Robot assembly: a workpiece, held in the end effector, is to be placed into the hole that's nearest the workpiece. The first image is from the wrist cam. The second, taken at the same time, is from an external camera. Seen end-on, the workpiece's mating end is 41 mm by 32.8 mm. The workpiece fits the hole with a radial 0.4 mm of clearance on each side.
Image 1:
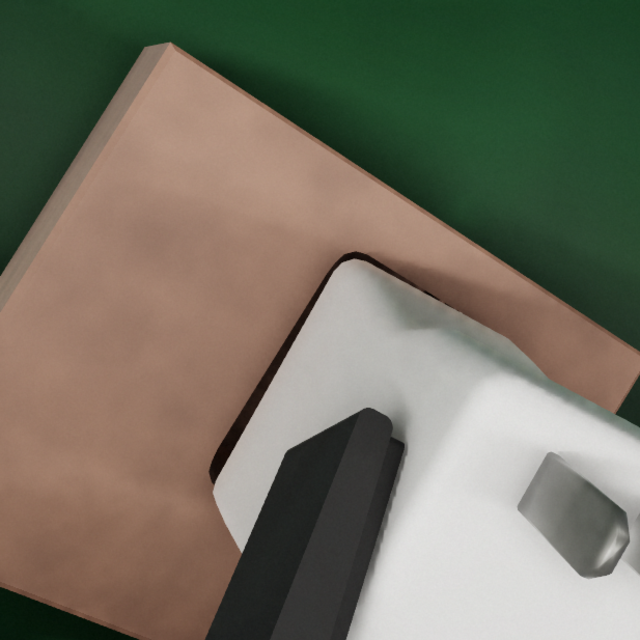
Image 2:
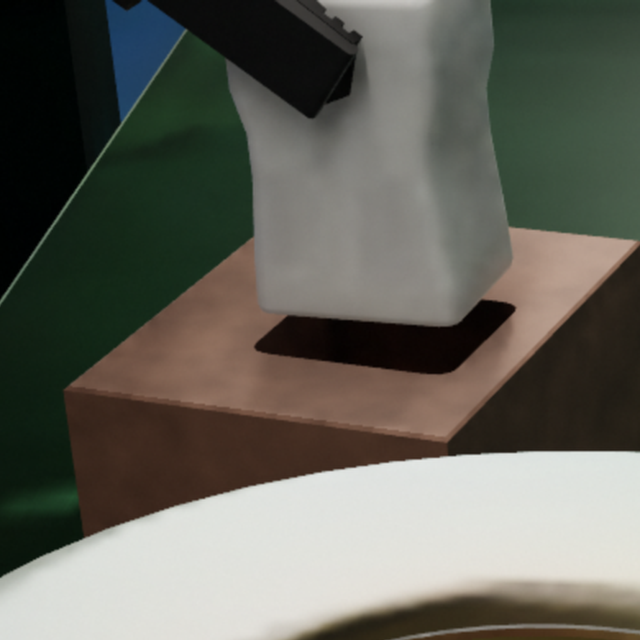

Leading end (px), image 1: [368, 417]
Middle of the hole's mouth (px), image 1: [365, 410]
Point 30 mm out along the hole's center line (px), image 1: [423, 476]
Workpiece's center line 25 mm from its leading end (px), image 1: [415, 477]
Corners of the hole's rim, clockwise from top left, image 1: [346, 241], [517, 347], [382, 565], [198, 479]
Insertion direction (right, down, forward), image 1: [-0.39, -0.22, 0.89]
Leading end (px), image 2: [387, 289]
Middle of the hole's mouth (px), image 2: [385, 327]
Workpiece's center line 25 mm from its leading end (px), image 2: [373, 165]
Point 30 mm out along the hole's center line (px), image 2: [371, 179]
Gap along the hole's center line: 7.0 mm
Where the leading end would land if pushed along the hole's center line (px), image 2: [390, 323]
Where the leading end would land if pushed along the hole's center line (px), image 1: [356, 404]
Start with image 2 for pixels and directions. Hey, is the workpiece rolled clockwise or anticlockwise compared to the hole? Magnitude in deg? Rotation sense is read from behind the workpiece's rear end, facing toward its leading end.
3° anticlockwise
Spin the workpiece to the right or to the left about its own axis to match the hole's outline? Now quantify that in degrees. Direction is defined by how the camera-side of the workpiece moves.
3° left
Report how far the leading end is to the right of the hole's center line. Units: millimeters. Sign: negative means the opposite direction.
1.0
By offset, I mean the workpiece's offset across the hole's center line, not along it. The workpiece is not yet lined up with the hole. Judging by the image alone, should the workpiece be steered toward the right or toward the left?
Toward the left
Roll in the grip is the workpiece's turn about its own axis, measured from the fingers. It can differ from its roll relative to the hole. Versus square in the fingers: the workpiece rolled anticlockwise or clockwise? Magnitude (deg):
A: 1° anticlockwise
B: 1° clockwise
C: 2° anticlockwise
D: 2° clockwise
C
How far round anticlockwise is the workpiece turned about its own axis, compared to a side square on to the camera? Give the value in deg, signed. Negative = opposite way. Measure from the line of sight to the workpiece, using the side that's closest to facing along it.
-25
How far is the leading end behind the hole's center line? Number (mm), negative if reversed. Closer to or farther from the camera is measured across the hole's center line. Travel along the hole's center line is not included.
1.4
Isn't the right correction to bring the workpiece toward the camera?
Yes
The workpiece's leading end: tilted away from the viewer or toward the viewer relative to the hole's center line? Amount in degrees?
1° toward
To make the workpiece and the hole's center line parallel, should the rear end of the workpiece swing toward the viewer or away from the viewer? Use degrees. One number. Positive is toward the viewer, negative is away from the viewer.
1
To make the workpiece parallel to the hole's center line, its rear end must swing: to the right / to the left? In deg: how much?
1° right
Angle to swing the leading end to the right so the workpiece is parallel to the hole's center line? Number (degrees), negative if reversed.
-1
